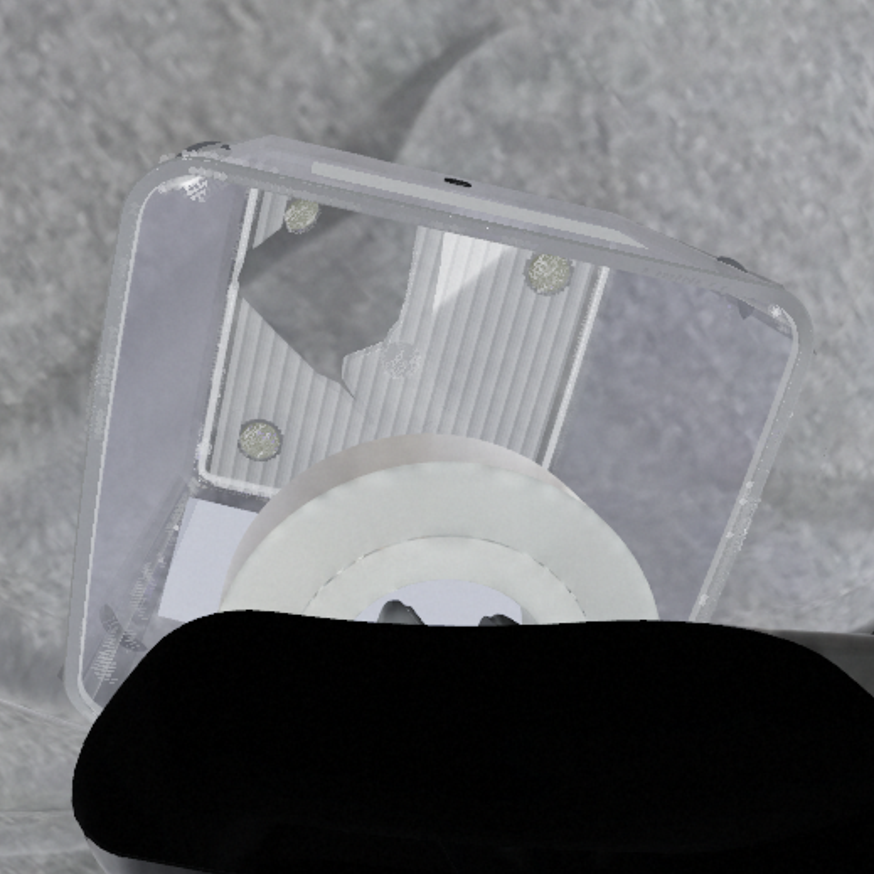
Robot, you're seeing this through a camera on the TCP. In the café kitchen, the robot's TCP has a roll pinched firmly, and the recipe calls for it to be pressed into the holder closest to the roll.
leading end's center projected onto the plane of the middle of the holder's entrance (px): (416, 545)

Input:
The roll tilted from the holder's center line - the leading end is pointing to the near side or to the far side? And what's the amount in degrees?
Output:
far side, 16 deg
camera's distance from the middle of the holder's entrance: 16.2 cm
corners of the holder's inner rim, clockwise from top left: (146, 163), (813, 310), (617, 796), (74, 714)
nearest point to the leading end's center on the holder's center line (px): (423, 626)
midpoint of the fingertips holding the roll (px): (439, 632)
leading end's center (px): (423, 629)

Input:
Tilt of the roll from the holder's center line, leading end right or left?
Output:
left
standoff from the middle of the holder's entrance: 21 mm
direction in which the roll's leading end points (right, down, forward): [-0.16, 0.04, 0.99]

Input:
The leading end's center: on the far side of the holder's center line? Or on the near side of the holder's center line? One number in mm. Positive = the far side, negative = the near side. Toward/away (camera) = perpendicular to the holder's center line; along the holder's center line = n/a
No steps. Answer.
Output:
0
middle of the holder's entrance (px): (416, 543)
